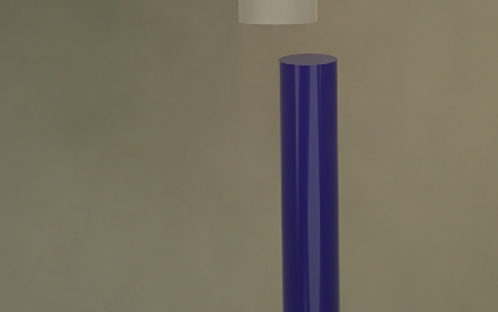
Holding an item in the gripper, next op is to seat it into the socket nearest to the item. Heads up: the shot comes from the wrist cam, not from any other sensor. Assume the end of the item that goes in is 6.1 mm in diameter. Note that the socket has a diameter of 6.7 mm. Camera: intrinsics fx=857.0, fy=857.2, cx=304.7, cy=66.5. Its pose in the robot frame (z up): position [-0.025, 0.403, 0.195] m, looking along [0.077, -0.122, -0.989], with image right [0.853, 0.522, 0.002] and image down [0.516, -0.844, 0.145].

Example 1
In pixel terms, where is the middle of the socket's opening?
(278, 21)
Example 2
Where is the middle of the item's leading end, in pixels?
(308, 59)
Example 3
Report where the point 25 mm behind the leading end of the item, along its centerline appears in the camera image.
(310, 285)
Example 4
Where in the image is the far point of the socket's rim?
(278, 18)
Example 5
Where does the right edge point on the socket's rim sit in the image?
(310, 21)
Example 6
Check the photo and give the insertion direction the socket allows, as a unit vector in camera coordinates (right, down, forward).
[0.00, -0.99, -0.14]
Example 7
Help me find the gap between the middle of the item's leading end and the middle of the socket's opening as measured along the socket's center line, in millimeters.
4 mm
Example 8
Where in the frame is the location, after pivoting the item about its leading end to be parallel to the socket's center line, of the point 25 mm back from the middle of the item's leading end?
(308, 292)
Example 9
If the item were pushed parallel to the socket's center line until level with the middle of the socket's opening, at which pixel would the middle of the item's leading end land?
(307, 23)
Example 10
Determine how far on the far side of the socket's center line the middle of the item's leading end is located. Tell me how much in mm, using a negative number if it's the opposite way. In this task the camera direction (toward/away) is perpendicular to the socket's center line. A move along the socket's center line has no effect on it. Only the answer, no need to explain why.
-3
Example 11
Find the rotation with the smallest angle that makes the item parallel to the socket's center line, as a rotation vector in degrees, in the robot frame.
[-4, -2, -1]
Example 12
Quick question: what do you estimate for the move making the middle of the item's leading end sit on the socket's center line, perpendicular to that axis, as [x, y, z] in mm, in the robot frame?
[-2.6, -1.7, -2.9]
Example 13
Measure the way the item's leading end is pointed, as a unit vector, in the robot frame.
[-0.53, 0.84, 0.06]
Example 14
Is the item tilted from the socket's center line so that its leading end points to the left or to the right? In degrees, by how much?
Left, 0.7°
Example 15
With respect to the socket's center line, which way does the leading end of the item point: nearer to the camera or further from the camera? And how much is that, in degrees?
Nearer, 4.1°
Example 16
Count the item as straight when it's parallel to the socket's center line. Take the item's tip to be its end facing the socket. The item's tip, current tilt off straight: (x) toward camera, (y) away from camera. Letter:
x
